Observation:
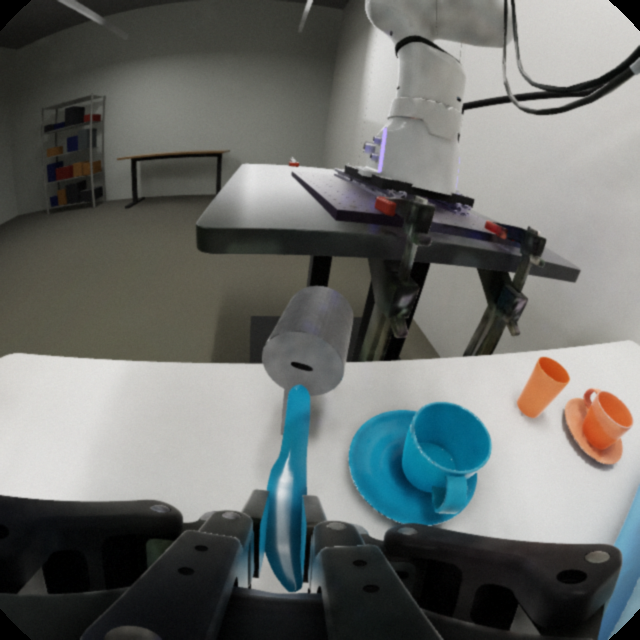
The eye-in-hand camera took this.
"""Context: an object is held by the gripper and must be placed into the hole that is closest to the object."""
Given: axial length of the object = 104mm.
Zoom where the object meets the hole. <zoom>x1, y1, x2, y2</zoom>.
<zoom>240, 310, 370, 440</zoom>
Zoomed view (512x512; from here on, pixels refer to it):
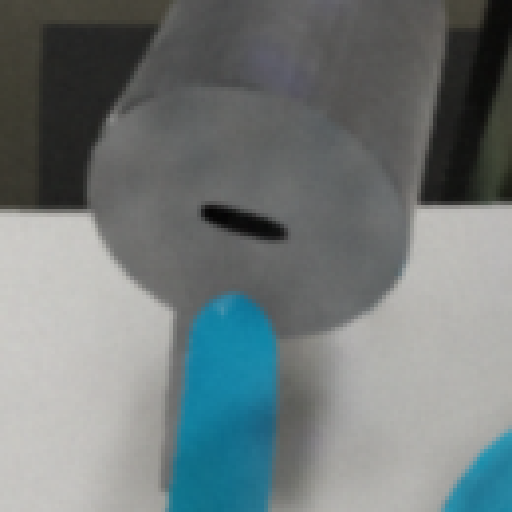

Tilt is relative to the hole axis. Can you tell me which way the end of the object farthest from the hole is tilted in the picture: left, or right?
Right

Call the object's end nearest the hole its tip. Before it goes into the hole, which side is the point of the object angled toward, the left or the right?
It's angled toward the left.

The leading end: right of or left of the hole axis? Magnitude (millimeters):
Right, 2.6 mm

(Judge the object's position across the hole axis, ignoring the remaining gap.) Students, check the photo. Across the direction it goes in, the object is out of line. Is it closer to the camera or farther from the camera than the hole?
Farther

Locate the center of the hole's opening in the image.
(243, 223)

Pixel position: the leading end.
(236, 298)

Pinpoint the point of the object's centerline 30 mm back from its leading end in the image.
(219, 473)

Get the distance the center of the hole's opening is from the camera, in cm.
16.8 cm

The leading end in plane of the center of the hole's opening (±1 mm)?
No

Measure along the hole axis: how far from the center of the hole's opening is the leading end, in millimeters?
11.2 mm

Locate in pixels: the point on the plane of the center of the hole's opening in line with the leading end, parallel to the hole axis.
(254, 246)
